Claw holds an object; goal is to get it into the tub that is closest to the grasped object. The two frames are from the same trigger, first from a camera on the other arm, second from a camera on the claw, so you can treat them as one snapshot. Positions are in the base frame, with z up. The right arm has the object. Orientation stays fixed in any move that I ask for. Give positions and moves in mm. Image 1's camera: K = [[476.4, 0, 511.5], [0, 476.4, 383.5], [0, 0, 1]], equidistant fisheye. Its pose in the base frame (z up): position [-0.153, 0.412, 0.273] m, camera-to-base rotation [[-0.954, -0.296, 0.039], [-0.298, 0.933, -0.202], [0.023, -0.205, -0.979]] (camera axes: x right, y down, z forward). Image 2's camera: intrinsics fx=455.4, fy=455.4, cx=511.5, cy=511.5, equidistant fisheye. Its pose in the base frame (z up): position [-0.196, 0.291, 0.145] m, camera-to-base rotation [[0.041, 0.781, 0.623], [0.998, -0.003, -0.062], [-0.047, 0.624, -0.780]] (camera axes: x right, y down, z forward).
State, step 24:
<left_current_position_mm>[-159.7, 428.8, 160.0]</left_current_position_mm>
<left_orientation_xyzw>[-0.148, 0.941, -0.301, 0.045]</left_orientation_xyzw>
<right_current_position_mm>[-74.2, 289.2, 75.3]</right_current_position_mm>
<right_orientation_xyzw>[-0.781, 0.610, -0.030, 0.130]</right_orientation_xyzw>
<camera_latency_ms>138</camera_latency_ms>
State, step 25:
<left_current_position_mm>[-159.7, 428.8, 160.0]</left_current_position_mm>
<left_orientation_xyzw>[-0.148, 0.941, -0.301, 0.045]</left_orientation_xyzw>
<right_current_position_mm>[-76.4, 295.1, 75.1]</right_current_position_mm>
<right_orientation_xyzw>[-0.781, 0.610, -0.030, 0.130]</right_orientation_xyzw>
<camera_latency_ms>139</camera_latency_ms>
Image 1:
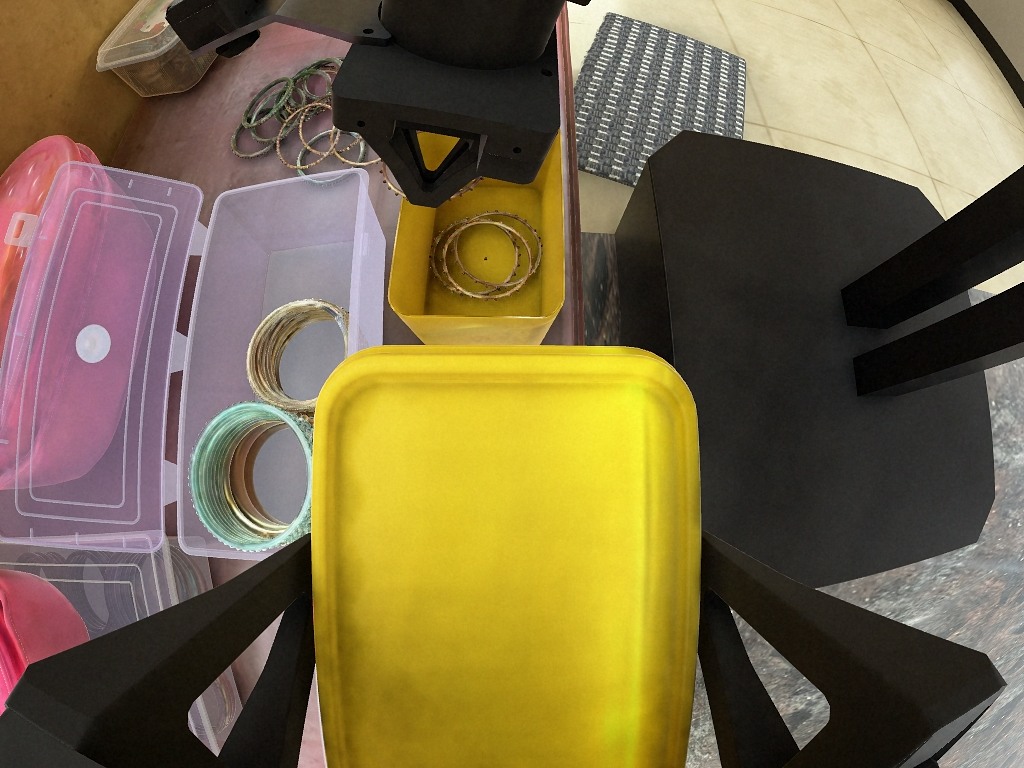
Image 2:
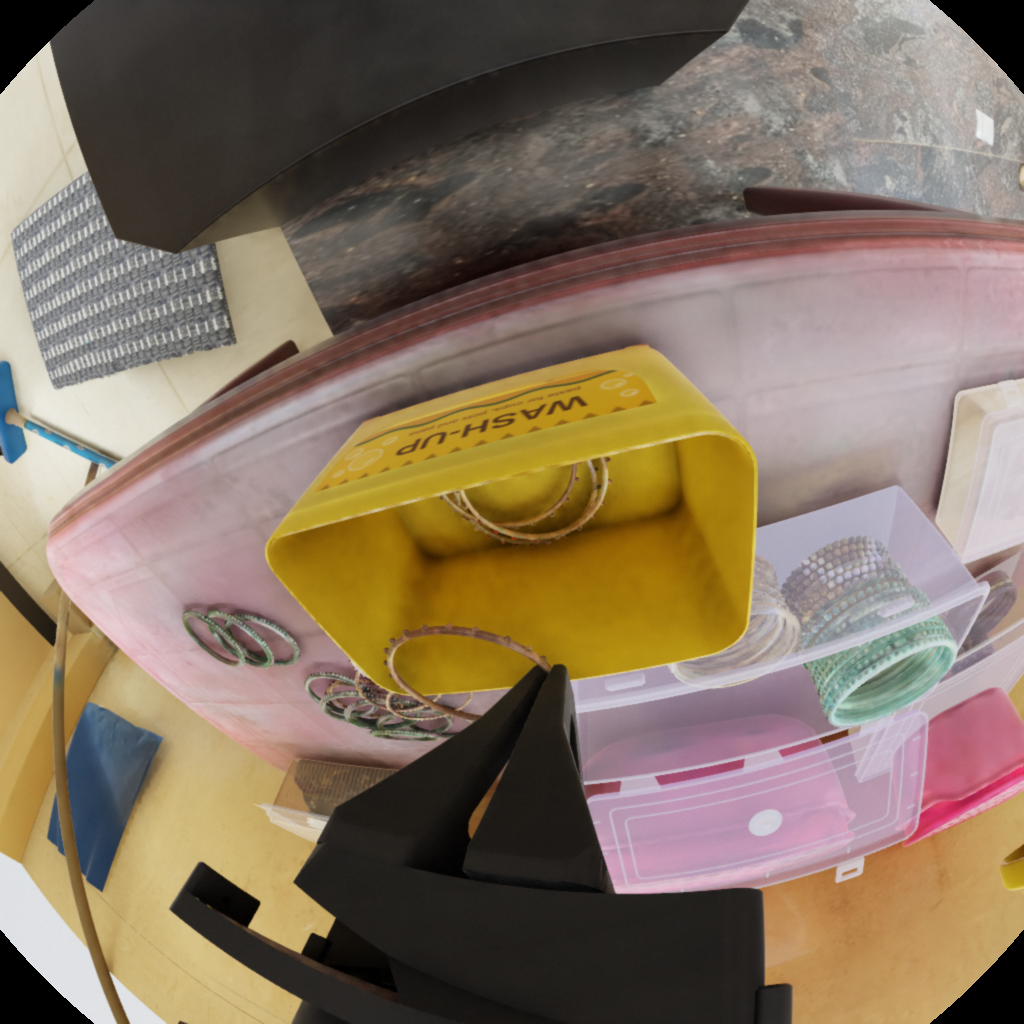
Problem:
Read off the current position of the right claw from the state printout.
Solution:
[-76.4, 295.1, 75.1]

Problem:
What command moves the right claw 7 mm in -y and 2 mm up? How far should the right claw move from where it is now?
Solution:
[0.0, -7.0, 2.0]

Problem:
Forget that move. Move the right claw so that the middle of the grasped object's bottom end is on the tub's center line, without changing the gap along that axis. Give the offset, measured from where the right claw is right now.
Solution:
[-31.1, 15.2, 0.0]
